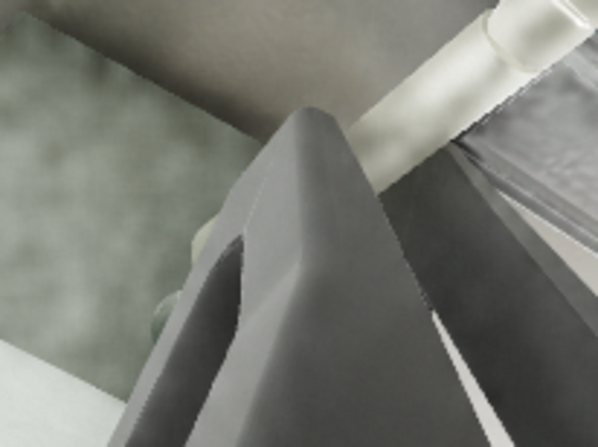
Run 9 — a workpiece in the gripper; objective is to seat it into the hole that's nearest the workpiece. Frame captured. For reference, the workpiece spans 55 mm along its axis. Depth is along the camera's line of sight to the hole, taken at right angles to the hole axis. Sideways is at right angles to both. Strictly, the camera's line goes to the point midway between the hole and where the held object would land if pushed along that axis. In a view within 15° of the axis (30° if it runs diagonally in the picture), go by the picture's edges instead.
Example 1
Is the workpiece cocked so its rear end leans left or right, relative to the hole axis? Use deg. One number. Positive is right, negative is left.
+9

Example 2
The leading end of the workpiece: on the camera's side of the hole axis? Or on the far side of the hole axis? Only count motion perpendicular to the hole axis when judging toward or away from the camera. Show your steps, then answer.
Leading end at (230, 267), hole at (218, 341)
Gap along the axis ≈ 1.7 mm
Pushed straight in, it lands at (225, 275)
Its miss has a component of 57.8 px away from the camera
Scale that way ≈ 7.28 px/mm
Offset = 57.8 / 7.28 = 7.9 mm
Final answer: Far side

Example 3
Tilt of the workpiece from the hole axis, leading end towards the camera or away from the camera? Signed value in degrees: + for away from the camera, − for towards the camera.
+2
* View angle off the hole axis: 34°
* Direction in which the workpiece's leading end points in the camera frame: [-0.54, 0.46, 0.70]
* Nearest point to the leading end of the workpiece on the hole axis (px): (224, 334)
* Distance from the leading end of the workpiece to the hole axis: 8.8 mm
